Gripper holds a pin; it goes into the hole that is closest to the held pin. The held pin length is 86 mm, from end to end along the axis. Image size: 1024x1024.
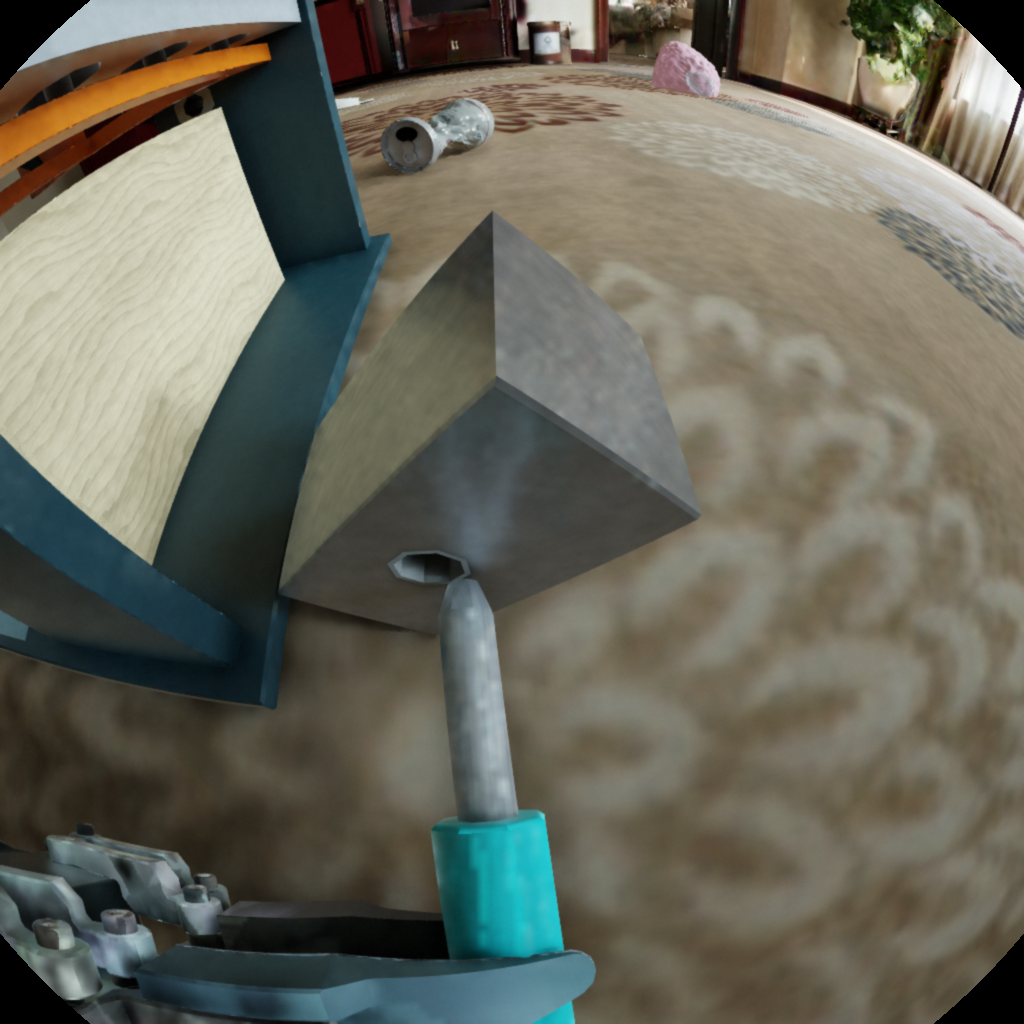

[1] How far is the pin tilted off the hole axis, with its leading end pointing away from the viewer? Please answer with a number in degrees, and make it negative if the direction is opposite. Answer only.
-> -1
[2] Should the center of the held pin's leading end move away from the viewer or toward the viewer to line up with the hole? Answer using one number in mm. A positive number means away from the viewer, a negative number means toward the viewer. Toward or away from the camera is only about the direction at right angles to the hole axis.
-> -1.6
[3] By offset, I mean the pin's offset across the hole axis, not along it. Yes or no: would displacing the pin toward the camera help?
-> Yes
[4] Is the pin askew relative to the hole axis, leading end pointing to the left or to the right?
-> Left
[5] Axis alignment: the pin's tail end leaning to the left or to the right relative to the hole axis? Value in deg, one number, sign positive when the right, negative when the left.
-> +5
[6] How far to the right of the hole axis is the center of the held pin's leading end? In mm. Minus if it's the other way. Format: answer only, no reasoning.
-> +6.0
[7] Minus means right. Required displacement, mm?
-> 6.0 mm
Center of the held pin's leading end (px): (463, 583)
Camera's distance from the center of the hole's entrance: 8.0 cm
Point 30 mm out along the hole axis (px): (425, 745)
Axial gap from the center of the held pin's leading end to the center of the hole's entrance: 1.8 mm
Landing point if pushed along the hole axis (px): (463, 574)
